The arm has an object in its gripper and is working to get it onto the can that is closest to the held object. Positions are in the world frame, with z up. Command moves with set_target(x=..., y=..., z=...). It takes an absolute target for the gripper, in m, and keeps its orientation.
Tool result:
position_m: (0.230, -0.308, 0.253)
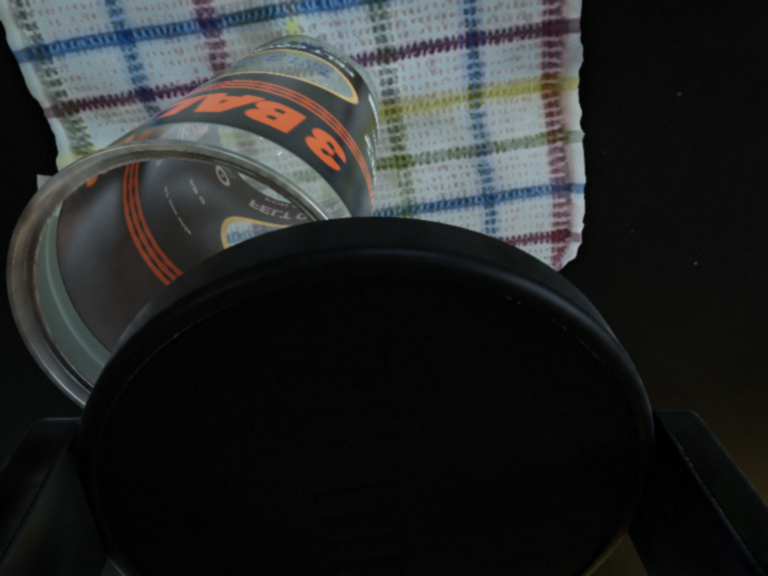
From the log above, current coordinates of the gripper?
(0.230, -0.308, 0.253)
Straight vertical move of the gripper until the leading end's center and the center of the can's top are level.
set_target(x=0.230, y=-0.308, z=0.213)
